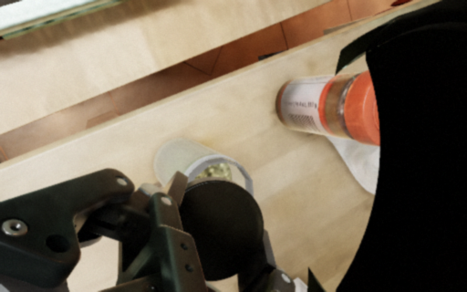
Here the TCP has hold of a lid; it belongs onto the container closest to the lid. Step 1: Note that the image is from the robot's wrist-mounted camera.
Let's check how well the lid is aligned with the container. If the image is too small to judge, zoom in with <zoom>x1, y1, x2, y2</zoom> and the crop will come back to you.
<zoom>80, 92, 280, 292</zoom>
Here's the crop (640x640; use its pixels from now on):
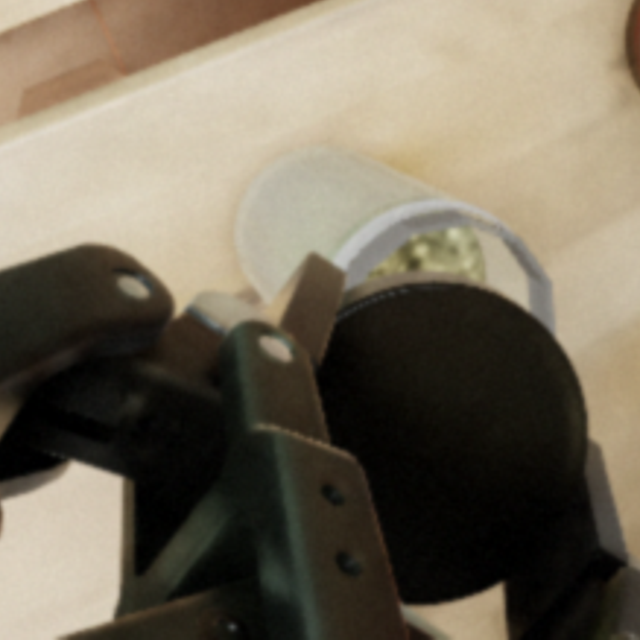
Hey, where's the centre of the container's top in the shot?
[452, 334]
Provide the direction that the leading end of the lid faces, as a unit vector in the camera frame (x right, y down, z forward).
[-0.21, -0.05, 0.98]
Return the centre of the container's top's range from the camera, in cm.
19.9 cm
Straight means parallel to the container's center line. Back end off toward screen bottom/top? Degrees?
Toward screen top, 6°
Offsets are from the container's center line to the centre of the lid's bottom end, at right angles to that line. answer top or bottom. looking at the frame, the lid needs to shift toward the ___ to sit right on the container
top
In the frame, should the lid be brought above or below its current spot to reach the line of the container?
Above
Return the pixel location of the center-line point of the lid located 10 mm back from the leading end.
[428, 441]
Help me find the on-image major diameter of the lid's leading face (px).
314 px
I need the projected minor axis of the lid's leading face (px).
295 px
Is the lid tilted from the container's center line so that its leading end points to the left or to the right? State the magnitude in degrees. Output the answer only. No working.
Right, 11°
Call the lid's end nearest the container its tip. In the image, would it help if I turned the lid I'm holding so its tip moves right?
No
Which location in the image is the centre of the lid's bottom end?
[419, 422]
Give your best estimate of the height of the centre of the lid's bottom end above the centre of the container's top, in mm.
23.5 mm
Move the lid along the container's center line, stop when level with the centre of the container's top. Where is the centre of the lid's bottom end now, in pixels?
[377, 377]
